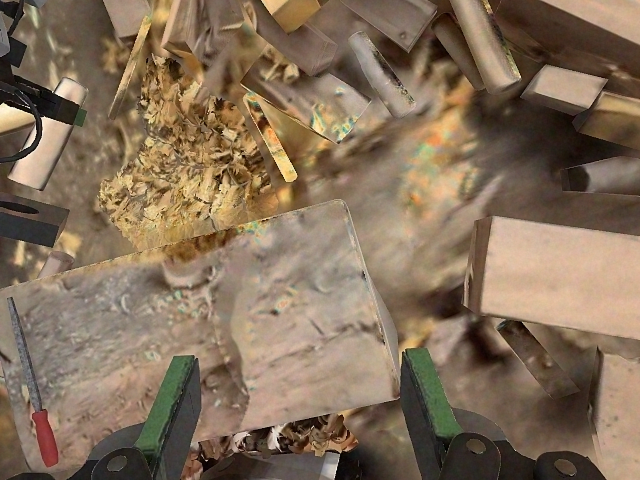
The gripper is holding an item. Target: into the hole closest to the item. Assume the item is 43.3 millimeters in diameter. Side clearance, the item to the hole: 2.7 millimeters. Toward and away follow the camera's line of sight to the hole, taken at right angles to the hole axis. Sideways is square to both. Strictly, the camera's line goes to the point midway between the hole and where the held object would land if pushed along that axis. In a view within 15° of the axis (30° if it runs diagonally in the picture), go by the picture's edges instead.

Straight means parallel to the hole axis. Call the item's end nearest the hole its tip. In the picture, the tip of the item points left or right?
left

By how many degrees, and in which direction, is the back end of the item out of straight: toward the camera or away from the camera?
7.1°, away from the camera

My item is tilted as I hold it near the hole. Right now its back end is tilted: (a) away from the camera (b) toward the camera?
a

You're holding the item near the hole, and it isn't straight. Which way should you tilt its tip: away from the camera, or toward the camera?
away
